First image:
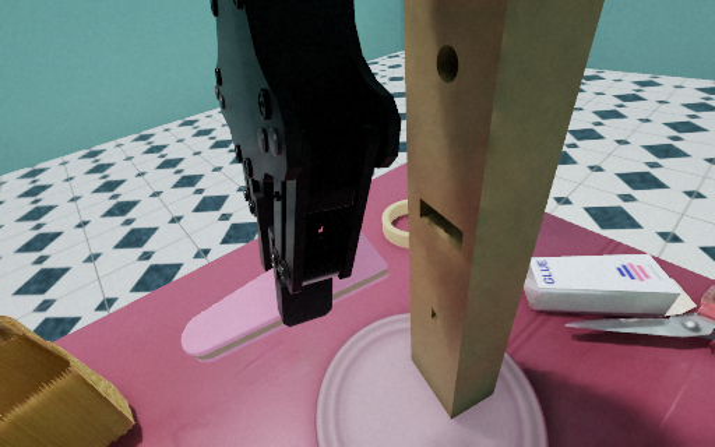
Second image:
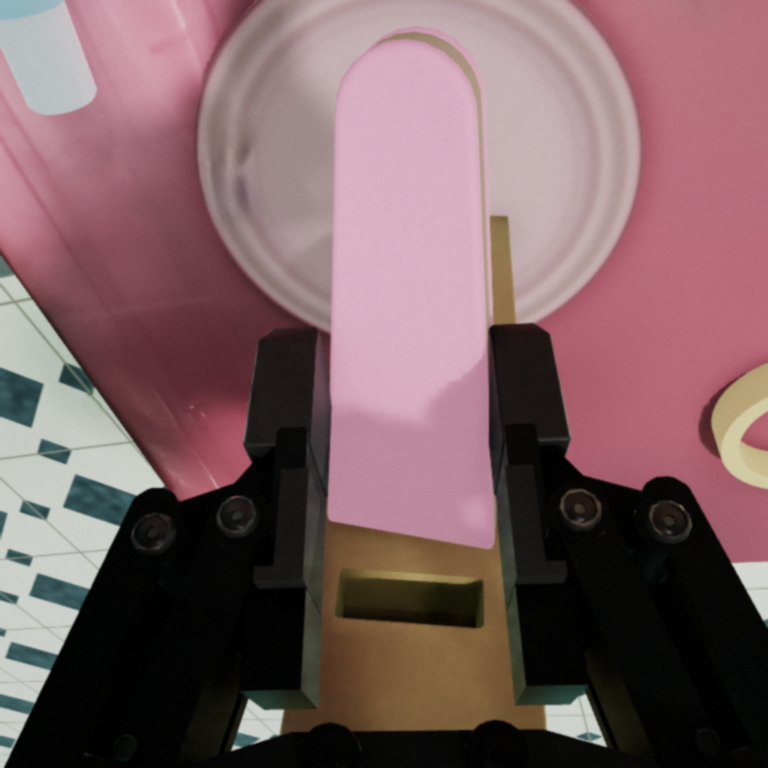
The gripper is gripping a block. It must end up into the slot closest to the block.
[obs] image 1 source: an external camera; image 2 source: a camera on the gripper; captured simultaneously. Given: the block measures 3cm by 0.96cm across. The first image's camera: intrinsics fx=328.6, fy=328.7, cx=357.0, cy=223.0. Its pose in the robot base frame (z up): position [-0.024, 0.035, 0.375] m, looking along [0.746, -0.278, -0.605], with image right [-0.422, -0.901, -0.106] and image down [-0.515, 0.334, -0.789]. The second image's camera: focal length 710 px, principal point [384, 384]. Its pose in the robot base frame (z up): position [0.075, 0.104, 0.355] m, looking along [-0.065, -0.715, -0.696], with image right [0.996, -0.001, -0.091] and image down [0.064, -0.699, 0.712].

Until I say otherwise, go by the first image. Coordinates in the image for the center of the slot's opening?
[439, 224]
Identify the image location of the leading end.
[370, 246]
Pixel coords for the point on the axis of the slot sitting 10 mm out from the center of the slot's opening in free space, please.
[421, 231]
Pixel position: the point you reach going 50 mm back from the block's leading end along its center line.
[262, 305]
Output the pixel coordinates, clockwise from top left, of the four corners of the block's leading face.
[352, 217], [388, 264], [389, 277], [355, 231]
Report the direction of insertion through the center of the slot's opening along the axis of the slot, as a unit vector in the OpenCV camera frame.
[0.90, -0.33, 0.28]
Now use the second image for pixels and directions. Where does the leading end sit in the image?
[413, 517]
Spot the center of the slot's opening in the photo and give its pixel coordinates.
[410, 597]
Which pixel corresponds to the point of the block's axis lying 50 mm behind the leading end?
[415, 274]
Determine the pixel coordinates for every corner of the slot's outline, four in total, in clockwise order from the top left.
[340, 567], [483, 578], [484, 628], [334, 617]
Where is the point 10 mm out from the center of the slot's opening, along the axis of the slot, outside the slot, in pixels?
[411, 574]
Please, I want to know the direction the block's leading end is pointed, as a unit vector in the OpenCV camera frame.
[0.02, 0.79, 0.61]
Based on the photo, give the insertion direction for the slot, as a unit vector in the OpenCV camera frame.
[0.00, 0.70, 0.71]
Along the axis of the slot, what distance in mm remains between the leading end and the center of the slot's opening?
35.9 mm
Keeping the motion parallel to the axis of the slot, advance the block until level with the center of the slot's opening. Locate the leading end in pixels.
[408, 610]
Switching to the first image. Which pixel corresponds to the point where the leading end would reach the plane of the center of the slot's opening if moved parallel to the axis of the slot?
[439, 218]
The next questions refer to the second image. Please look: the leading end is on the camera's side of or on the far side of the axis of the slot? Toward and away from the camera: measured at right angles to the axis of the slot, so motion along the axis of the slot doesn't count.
Camera's side
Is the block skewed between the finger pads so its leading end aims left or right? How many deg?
Left, 0.7°
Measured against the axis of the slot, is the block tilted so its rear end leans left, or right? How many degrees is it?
Left, 1.5°
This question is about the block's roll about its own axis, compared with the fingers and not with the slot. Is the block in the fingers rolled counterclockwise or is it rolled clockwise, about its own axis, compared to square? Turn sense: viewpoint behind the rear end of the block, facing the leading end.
Clockwise
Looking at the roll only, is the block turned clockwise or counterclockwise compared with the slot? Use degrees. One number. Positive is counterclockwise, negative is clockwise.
-9.7
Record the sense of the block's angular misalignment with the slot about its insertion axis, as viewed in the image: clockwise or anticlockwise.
clockwise
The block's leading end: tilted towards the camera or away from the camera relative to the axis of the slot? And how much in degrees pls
Towards, 7.8°
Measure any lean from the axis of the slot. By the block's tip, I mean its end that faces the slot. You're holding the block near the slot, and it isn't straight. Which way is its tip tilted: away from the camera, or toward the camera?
toward
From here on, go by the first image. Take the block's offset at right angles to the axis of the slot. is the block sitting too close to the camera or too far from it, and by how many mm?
too close to the camera, 2.3 mm
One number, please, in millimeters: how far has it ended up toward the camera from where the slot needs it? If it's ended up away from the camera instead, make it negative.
+2.3 mm
